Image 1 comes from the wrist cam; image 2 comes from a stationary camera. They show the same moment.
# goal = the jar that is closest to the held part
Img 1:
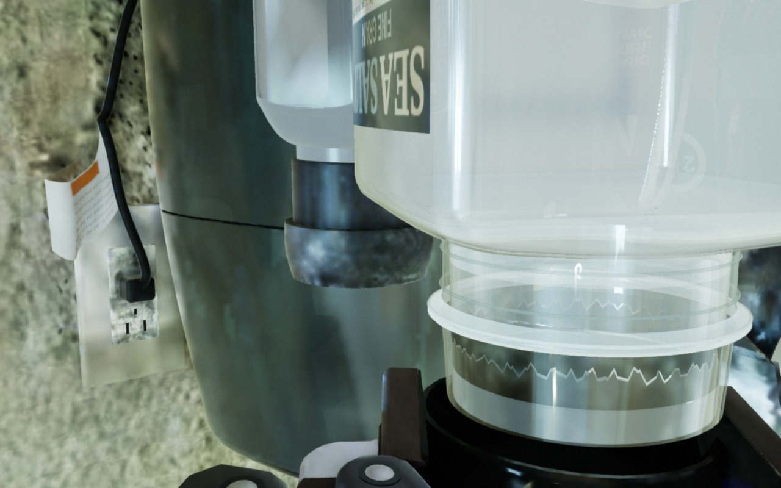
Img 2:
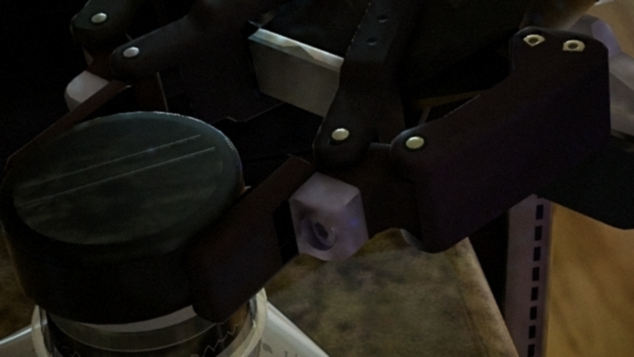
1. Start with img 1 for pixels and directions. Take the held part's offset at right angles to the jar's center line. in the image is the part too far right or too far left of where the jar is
too far left

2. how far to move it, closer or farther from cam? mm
farther, 1.1 mm

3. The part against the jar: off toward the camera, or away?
toward the camera

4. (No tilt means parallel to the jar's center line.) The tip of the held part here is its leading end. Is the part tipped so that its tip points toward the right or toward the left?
Its tip points toward the right.

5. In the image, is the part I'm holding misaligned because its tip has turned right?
Yes
